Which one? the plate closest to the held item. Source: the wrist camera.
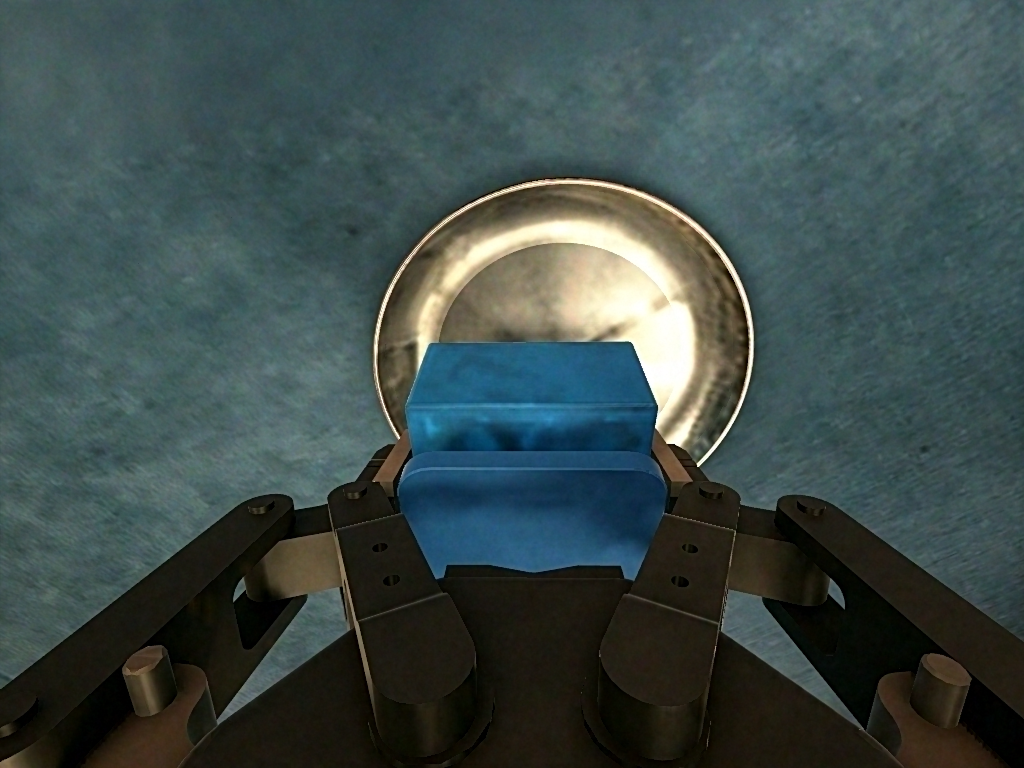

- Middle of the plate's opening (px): [559, 380]
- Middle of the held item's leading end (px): [529, 423]
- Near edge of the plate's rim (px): [551, 184]
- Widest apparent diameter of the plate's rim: 372 px
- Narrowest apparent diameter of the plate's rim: 332 px
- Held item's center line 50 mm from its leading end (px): [530, 542]
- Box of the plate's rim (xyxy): [378, 186, 748, 518]
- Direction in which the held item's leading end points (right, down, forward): [0.03, -0.53, 0.85]
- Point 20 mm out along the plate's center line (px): [563, 408]
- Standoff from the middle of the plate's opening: 18.8 mm
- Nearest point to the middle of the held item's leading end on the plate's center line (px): [562, 406]
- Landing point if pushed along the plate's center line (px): [529, 396]

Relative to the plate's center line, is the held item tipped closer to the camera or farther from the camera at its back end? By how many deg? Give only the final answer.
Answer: Farther, 4°

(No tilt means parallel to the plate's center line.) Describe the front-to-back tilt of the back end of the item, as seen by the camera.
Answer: Leaning away from the camera

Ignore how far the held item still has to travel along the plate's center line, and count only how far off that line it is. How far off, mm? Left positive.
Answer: 11.4 mm

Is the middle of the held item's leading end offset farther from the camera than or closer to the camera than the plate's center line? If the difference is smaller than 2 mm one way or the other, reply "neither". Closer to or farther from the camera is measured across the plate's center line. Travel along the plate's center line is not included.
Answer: Farther
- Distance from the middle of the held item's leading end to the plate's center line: 12.8 mm
